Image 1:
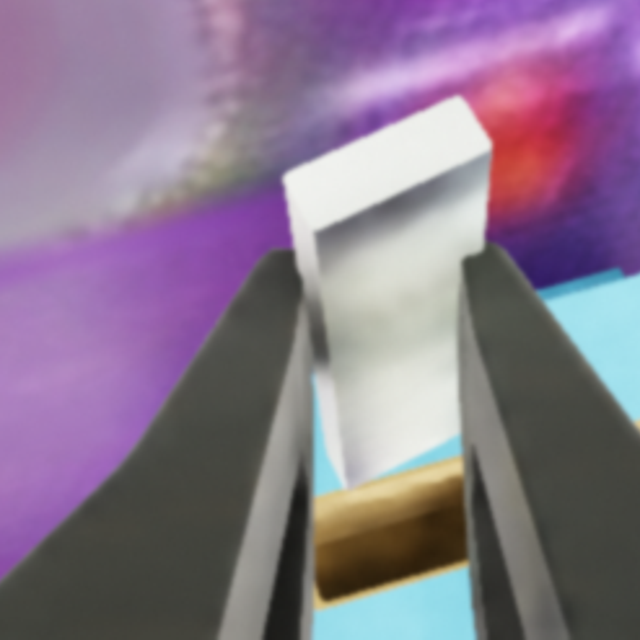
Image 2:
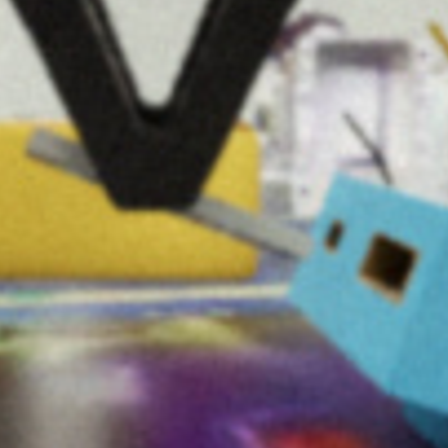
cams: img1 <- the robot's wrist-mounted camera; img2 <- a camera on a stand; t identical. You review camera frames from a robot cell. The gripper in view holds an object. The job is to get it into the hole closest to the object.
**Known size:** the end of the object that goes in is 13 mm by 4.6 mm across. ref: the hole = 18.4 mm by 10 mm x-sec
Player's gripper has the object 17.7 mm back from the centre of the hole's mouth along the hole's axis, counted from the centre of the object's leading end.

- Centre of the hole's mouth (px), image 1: [395, 529]
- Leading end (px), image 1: [397, 438]
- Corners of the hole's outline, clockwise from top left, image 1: [296, 507], [466, 458], [496, 552], [320, 604]
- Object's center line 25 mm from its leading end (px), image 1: [394, 338]
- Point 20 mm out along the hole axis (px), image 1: [389, 466]
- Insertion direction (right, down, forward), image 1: [0.04, 0.57, 0.82]
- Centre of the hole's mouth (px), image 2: [386, 265]
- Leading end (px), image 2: [299, 248]
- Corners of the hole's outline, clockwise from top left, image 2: [376, 233], [417, 252], [398, 302], [359, 277]
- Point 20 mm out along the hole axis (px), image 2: [297, 231]
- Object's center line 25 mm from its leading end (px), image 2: [182, 202]
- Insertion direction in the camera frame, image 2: [0.90, 0.37, 0.21]
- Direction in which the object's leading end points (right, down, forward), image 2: [0.90, 0.39, 0.20]
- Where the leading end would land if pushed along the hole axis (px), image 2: [377, 278]
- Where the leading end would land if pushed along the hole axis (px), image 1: [401, 496]
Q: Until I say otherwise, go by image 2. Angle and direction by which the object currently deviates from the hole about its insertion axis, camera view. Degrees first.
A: 11° counterclockwise
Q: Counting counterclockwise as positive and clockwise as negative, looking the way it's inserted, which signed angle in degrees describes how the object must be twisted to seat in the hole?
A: -11°
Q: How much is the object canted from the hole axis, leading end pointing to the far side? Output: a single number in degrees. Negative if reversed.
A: -1
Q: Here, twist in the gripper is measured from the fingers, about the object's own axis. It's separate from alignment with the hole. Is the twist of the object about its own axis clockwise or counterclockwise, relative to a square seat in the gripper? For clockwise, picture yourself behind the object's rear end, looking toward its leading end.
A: Counterclockwise
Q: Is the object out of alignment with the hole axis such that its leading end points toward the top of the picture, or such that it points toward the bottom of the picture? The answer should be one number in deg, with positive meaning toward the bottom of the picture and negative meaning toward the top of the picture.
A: 1
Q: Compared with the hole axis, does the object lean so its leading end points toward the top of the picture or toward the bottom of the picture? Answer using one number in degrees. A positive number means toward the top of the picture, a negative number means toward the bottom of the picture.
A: -1
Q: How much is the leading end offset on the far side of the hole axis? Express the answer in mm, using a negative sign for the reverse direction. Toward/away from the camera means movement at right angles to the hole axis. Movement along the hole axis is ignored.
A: 2
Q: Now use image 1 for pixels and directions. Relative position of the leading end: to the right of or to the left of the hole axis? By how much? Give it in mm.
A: 1 mm right
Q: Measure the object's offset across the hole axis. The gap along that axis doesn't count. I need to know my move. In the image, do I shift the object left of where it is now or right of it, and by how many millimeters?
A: Left of it, 1 mm
